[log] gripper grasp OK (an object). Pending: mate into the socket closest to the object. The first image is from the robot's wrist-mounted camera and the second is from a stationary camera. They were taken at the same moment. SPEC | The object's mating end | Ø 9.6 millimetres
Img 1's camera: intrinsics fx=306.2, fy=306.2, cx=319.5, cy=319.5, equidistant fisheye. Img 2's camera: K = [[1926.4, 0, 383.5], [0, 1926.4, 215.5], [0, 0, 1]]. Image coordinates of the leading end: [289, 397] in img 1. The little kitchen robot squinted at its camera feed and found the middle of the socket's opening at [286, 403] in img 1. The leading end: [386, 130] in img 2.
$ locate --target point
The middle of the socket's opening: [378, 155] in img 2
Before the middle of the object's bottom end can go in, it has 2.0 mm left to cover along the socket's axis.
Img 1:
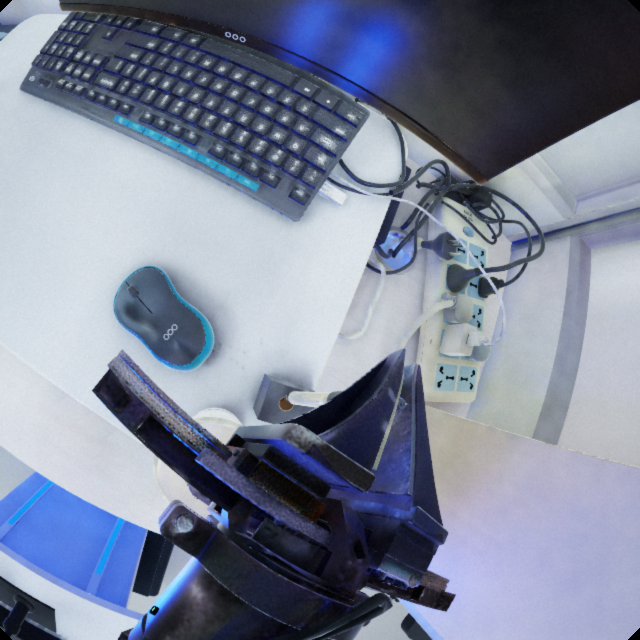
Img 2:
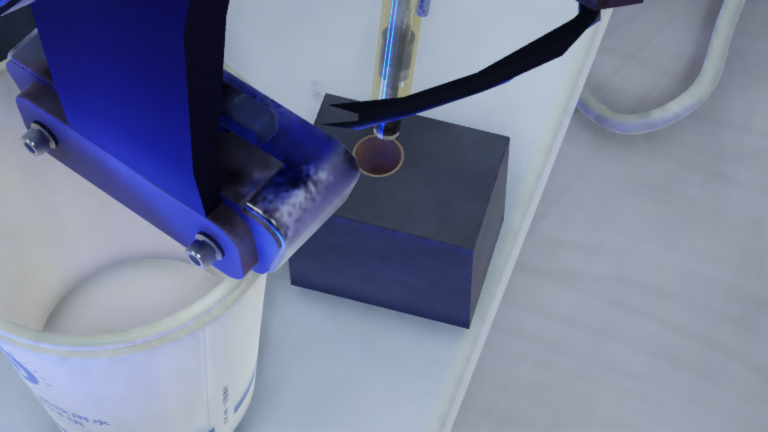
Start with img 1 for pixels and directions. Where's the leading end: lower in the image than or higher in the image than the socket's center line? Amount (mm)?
higher, 6 mm
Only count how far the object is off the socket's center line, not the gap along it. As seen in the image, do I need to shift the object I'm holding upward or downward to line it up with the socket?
downward
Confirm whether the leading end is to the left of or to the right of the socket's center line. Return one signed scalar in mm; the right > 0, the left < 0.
2
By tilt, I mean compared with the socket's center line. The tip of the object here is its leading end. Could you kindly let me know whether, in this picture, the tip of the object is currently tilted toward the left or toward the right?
The tip is tilted toward the left.
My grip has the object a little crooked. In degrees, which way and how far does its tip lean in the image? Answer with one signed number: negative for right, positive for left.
7°
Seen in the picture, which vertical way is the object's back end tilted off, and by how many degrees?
Up, 10°
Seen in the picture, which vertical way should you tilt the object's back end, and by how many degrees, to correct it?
Down, 10°
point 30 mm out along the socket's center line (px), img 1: [295, 413]
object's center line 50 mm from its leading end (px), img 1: [315, 399]
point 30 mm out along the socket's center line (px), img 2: [376, 80]
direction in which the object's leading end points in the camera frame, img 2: [-0.09, 0.67, 0.73]
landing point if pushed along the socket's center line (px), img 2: [386, 135]
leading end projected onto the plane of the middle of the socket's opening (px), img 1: [289, 396]
